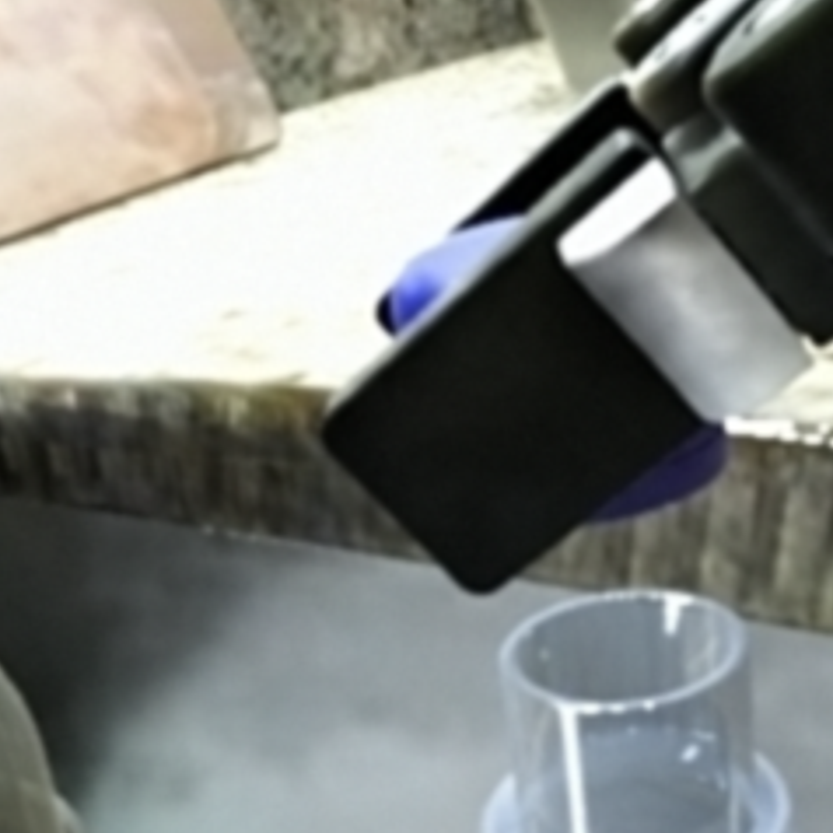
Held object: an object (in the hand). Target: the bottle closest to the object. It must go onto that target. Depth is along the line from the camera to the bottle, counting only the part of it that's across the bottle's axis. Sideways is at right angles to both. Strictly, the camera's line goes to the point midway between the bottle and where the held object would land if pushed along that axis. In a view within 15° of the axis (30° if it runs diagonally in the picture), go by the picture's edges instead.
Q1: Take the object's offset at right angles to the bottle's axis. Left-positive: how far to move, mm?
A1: -3.0 mm
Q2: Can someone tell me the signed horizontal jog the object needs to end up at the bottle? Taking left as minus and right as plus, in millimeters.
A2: +3.0 mm
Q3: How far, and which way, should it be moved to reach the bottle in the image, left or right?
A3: 3.0 mm right
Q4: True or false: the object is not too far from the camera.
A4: False
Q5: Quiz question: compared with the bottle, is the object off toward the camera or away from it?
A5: Away from it
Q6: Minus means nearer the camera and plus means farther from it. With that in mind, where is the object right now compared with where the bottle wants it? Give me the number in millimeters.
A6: +6.4 mm
